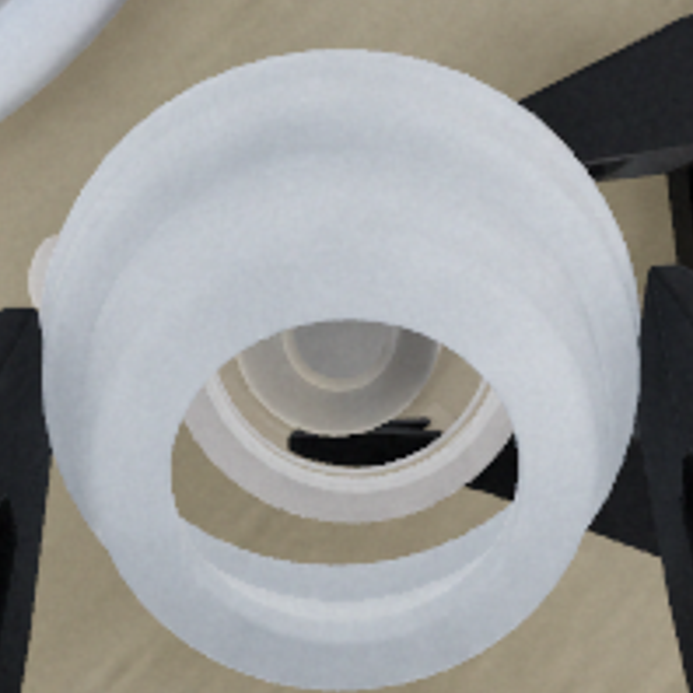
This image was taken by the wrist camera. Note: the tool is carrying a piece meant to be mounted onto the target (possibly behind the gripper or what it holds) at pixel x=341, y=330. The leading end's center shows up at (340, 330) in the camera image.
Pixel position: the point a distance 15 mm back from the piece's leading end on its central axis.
(344, 421)

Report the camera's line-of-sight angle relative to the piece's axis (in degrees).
27°

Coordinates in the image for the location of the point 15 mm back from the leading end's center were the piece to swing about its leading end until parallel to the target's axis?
(344, 335)

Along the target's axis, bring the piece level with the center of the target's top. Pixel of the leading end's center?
(337, 325)

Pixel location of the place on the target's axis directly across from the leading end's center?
(345, 336)

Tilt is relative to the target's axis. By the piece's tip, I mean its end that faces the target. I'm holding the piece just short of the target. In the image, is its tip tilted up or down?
Up

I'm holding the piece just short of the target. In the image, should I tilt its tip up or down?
Down

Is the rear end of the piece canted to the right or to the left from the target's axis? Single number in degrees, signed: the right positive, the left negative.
0
